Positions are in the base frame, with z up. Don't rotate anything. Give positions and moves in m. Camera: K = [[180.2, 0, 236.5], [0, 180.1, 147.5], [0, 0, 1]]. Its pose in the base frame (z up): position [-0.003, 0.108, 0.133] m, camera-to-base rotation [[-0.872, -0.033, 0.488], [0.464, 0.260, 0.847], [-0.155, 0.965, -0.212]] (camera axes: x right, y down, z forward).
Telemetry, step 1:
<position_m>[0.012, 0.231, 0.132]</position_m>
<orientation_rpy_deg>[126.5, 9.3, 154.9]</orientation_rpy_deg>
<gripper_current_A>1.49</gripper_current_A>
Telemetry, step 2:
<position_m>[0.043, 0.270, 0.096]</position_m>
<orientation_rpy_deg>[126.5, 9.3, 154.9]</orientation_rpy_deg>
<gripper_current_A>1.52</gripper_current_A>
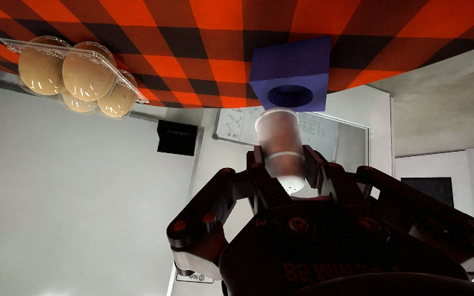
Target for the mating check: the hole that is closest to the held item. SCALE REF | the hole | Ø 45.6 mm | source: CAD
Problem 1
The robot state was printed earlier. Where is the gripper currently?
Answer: [0.043, 0.270, 0.096]
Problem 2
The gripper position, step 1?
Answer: [0.012, 0.231, 0.132]
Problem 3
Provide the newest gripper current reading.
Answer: 1.52 A
